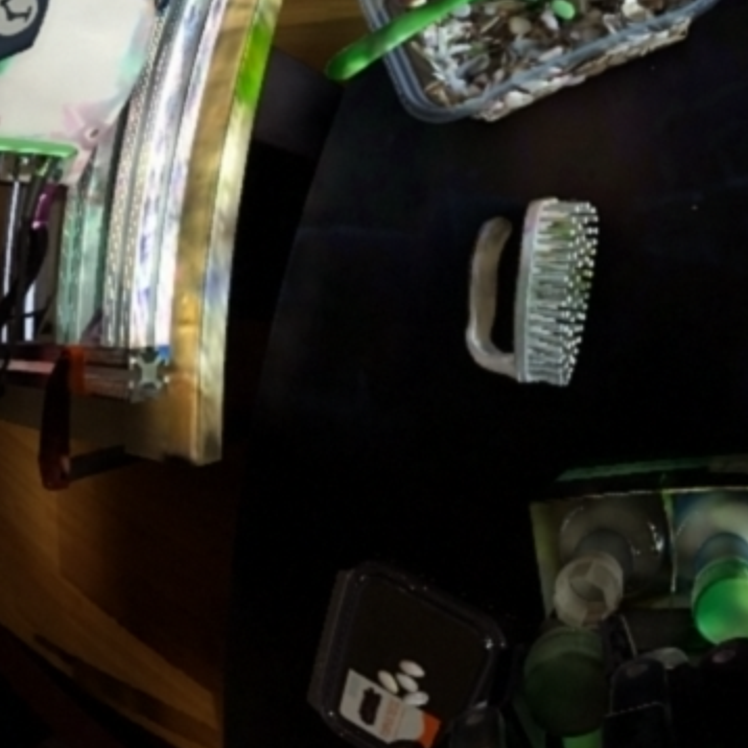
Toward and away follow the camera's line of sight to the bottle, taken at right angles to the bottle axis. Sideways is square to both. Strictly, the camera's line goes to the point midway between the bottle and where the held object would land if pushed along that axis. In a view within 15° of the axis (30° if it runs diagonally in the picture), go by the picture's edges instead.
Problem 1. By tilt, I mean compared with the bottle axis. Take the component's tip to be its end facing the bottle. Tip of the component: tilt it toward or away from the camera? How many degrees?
Toward, 10°
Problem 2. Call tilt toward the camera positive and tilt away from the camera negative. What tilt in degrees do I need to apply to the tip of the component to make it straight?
+10°
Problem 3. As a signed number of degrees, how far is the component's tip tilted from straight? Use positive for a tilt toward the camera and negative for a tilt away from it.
-10°
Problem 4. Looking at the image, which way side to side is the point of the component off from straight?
Left
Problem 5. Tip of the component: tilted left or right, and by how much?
Left by 9°
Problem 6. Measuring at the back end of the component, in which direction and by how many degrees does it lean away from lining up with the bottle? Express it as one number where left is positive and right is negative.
-9°
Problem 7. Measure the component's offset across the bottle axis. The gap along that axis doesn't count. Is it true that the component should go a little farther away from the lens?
No
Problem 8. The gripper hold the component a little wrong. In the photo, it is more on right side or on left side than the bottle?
Right side
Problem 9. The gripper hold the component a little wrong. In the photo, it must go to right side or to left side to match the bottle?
Left side
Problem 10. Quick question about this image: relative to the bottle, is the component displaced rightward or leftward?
It's displaced rightward.
